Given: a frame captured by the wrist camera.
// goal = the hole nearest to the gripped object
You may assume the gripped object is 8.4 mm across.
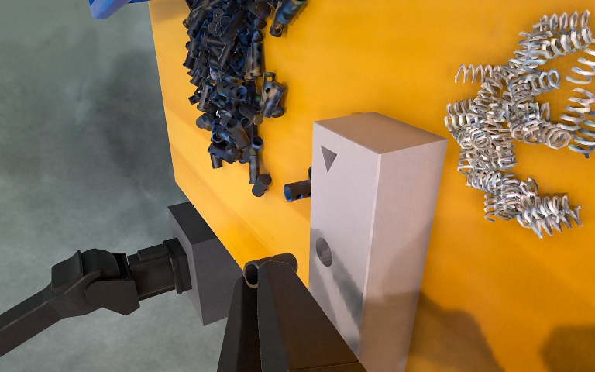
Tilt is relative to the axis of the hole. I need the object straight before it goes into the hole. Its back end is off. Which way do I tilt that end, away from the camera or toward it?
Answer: Away from the camera.
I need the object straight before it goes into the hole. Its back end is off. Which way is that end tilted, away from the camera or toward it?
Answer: Toward the camera.
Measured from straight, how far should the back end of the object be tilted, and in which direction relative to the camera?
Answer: 25°, away from the camera
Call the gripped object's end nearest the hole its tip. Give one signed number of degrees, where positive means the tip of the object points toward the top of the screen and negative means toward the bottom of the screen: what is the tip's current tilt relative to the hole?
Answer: -2
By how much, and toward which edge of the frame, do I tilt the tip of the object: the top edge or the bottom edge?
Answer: 2° toward the top edge
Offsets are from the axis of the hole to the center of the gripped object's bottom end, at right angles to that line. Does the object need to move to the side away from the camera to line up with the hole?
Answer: Yes
